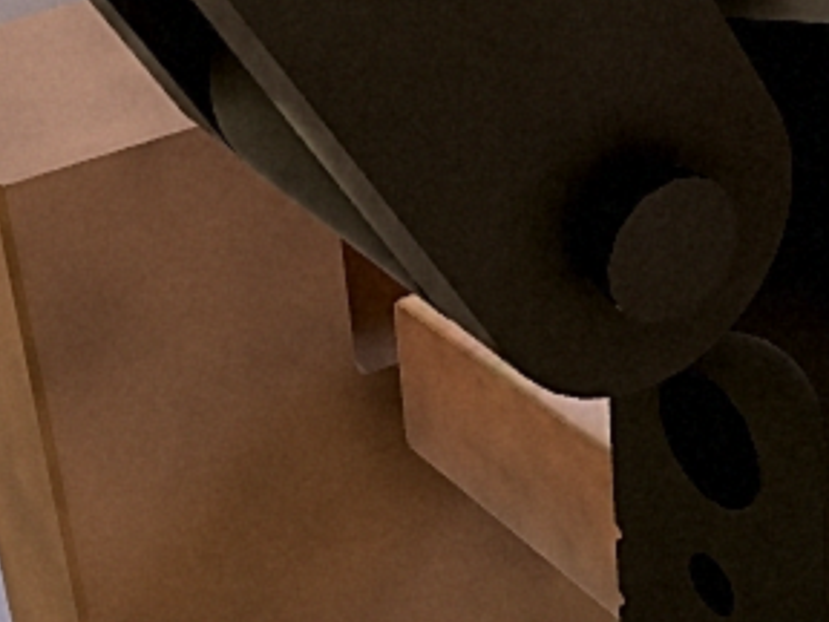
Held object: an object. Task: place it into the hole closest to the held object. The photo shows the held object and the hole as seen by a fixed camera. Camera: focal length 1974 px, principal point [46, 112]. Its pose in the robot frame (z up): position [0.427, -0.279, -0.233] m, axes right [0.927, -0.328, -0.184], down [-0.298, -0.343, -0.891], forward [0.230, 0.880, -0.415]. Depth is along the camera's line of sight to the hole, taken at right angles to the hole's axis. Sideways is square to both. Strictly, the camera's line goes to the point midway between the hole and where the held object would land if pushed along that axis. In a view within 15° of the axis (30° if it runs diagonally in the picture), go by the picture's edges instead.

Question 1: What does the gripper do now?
Tilt the object's tail end 3° down in the image, pivoting on its leading end. Move the object 6 mm up in the image and 6 mm towards the camera. Then guide it straight in.
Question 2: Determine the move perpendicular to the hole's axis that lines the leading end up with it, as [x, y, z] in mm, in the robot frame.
[1.1, 0.0, 8.0]
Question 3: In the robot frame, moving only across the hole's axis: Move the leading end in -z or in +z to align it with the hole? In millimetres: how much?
+z, 8 mm
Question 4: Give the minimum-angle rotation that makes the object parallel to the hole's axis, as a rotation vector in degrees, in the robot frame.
[1, 0, -3]
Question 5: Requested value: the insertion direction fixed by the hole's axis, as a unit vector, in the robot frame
[0.00, 1.00, 0.00]
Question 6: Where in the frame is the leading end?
[504, 333]
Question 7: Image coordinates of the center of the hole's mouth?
[492, 221]
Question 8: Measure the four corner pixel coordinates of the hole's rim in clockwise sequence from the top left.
[331, 159], [629, 63], [640, 278], [357, 377]
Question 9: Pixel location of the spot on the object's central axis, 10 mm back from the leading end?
[591, 393]
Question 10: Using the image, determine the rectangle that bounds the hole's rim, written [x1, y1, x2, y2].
[331, 63, 640, 377]
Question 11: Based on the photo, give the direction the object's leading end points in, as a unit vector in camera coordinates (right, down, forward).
[-0.38, -0.31, 0.87]
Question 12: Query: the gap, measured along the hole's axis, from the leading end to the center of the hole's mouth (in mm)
2 mm
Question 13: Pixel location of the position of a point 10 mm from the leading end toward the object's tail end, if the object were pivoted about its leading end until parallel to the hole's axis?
[584, 399]
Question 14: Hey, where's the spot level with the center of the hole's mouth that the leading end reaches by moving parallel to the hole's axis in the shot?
[489, 321]
